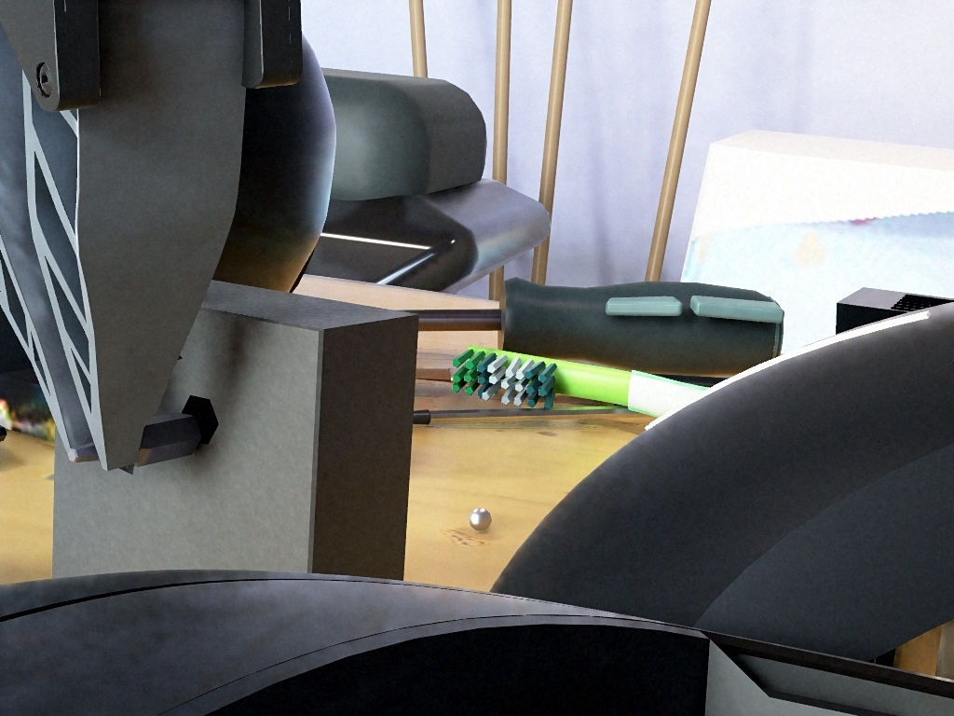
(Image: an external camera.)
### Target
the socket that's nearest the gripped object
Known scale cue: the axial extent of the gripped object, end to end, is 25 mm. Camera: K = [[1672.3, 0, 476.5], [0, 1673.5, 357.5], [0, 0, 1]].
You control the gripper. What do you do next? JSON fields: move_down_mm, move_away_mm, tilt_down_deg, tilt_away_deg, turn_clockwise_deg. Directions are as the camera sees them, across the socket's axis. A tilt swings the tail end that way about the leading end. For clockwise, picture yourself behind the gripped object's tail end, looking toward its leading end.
{"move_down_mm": -1.6, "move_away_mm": -2.4, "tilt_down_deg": 0, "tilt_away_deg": 2, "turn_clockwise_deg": 0}
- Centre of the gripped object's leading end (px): (187, 432)
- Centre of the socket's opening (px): (199, 419)
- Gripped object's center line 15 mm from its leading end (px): (120, 446)
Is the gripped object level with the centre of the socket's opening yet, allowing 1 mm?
Yes
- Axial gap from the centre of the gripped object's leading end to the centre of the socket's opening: 1 mm
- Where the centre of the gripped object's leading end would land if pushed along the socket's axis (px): (190, 432)
